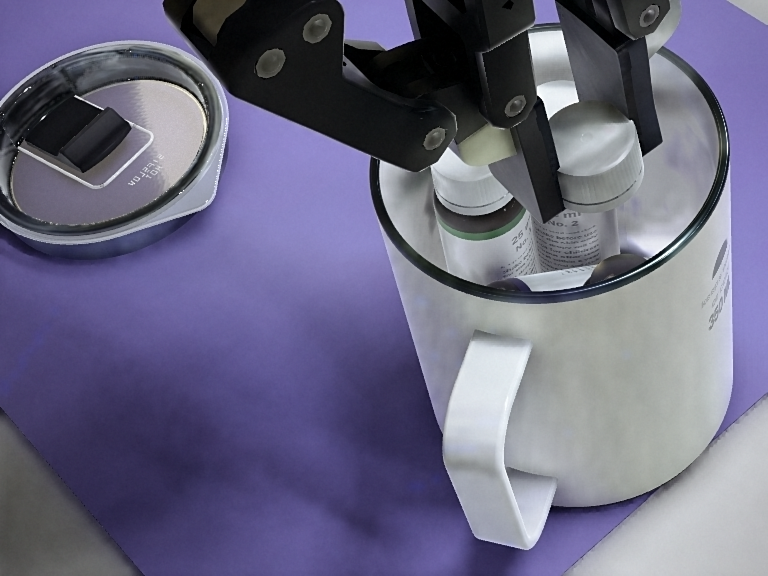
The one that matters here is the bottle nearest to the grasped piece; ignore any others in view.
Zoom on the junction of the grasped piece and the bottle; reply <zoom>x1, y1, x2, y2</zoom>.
<zoom>468, 100, 768, 400</zoom>
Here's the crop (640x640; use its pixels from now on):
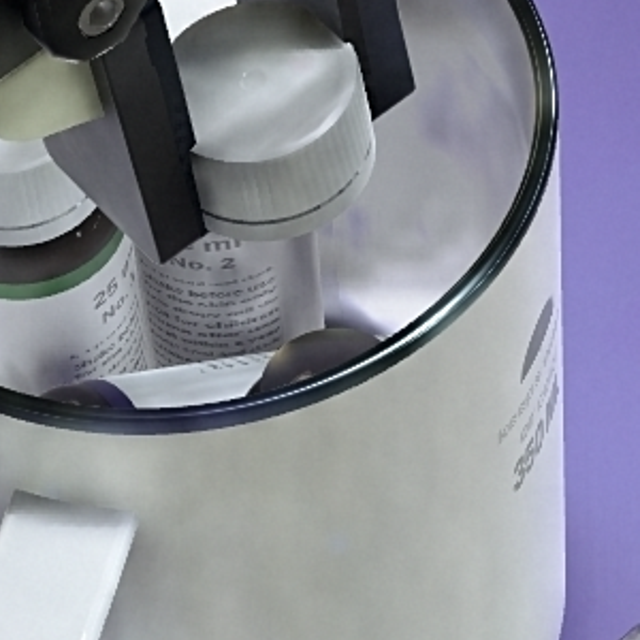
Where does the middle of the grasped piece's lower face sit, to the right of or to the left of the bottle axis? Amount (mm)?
left, 4 mm
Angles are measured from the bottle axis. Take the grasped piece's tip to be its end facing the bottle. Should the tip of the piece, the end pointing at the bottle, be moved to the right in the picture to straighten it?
No
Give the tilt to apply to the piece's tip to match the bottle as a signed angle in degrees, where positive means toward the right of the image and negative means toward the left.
-4°
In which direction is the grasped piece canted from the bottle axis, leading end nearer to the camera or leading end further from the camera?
further
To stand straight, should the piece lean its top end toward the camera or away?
away
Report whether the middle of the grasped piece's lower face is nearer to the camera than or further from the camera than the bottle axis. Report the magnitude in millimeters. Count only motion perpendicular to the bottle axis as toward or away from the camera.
further, 6 mm
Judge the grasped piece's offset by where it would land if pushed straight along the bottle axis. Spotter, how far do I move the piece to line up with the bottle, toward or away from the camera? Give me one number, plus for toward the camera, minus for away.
+6 mm
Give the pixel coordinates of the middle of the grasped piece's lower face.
x=271, y=159
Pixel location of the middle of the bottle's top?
x=333, y=386
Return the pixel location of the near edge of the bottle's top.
x=339, y=446
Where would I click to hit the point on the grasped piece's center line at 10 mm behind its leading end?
x=257, y=99
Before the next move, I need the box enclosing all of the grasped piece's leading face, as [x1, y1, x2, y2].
[167, 77, 375, 244]
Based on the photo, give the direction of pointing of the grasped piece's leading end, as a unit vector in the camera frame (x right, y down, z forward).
[0.24, 0.55, 0.80]
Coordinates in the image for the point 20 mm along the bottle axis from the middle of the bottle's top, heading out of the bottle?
x=321, y=275
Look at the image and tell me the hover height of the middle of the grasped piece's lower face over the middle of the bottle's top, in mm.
33 mm
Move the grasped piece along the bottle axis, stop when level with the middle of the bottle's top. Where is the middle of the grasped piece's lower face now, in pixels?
x=293, y=347
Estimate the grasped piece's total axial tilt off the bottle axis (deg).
4 degrees
